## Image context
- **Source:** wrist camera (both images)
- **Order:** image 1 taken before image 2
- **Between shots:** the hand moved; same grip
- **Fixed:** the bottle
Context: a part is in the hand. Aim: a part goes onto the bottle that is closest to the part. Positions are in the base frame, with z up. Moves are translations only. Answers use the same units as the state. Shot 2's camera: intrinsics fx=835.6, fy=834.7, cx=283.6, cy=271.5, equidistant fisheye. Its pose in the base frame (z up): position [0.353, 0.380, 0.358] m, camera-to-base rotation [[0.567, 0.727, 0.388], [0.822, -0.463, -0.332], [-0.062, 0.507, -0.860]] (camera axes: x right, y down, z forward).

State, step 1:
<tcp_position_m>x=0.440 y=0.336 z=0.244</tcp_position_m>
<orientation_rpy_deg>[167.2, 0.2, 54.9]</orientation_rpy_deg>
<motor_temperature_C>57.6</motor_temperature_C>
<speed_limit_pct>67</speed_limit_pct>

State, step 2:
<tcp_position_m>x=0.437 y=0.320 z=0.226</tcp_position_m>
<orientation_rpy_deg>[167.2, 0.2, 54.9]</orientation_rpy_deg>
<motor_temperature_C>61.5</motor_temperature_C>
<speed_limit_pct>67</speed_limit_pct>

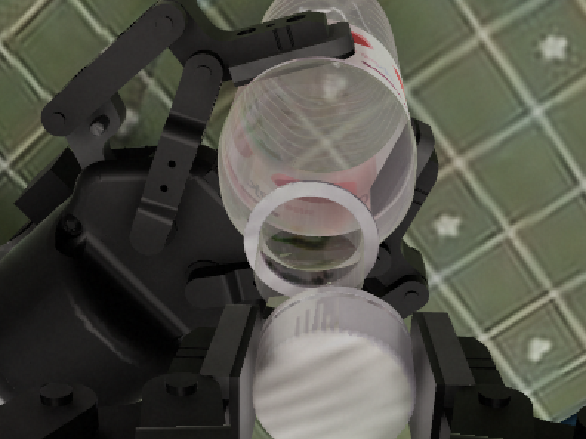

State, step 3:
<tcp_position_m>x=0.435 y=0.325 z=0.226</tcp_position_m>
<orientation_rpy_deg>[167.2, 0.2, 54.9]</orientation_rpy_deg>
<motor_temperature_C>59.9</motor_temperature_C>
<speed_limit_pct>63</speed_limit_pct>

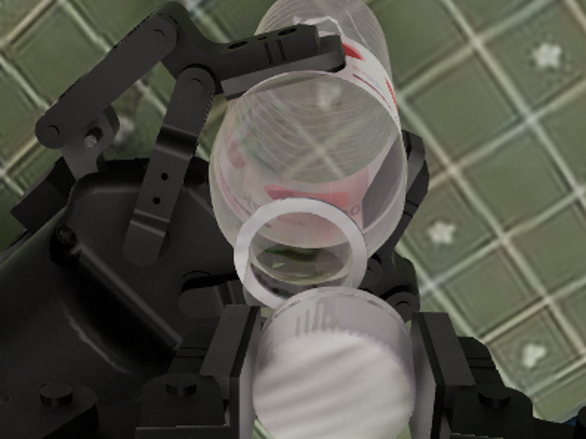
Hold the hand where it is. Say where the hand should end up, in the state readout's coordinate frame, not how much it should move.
x=0.435 y=0.325 z=0.226
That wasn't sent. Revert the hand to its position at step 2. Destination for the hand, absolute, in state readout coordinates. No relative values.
x=0.437 y=0.320 z=0.226
